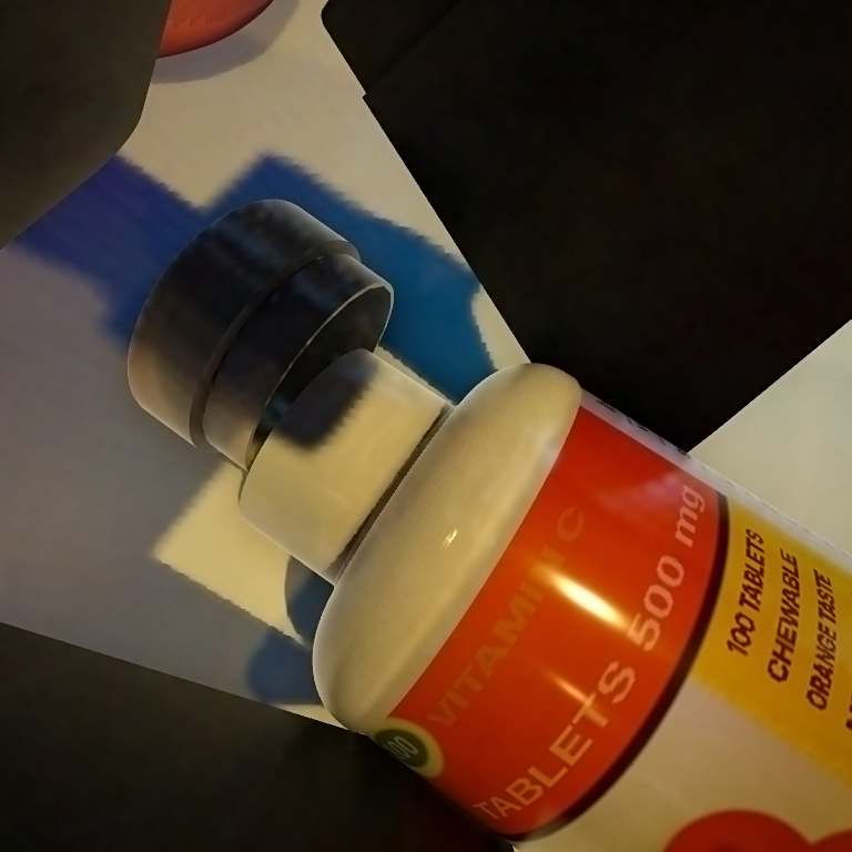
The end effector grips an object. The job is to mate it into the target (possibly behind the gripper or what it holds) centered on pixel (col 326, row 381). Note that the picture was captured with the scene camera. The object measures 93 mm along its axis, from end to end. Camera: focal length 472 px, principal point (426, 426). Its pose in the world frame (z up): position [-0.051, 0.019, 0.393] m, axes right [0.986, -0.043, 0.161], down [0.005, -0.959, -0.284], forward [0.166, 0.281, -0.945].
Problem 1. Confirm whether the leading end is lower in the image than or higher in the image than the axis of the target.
lower
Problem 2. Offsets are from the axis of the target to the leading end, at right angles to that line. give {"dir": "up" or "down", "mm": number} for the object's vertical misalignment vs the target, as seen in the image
{"dir": "down", "mm": 8}
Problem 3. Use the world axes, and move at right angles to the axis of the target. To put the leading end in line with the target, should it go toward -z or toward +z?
+z
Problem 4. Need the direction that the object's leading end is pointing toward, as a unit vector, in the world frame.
[-0.80, 0.59, -0.08]
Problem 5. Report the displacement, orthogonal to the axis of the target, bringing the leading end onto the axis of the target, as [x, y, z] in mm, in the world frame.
[4.8, 6.4, 1.8]
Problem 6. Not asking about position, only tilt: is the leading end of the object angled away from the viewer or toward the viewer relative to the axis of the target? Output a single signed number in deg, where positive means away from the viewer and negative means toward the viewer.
4
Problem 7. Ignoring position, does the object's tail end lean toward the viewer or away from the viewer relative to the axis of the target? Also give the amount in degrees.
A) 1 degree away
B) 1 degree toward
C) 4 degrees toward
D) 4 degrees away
C
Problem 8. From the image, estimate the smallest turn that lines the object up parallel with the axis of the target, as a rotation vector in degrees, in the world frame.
[3, 4, -1]
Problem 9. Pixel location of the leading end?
(313, 436)
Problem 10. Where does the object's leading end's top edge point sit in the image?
(371, 354)
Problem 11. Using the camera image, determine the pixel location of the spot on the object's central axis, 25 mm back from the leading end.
(446, 527)
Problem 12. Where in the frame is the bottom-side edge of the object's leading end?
(253, 522)
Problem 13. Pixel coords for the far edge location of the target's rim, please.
(342, 399)
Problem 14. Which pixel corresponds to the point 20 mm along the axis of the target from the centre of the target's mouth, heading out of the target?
(428, 455)
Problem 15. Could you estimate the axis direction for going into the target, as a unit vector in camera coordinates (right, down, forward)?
[-0.81, -0.58, 0.04]
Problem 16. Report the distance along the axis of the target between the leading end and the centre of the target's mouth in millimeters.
4 mm
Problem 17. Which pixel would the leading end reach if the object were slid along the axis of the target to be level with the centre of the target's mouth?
(294, 422)
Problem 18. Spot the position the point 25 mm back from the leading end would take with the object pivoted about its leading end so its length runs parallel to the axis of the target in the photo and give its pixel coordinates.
(443, 530)
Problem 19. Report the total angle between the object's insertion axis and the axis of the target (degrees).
5
